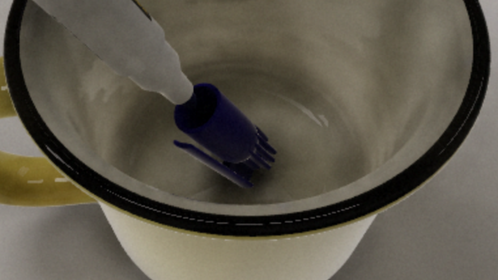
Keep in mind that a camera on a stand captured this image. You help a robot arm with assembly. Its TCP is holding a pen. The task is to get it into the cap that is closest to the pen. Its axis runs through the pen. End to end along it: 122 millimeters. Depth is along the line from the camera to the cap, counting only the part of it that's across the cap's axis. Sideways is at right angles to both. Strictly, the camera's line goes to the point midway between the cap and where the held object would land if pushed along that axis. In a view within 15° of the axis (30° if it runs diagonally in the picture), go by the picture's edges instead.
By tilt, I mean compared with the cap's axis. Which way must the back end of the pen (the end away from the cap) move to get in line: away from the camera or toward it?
Away from the camera
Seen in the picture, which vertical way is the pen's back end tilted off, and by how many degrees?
Up, 4°
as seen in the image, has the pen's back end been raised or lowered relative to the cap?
it's been raised.
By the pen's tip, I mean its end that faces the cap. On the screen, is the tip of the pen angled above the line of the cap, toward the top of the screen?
No
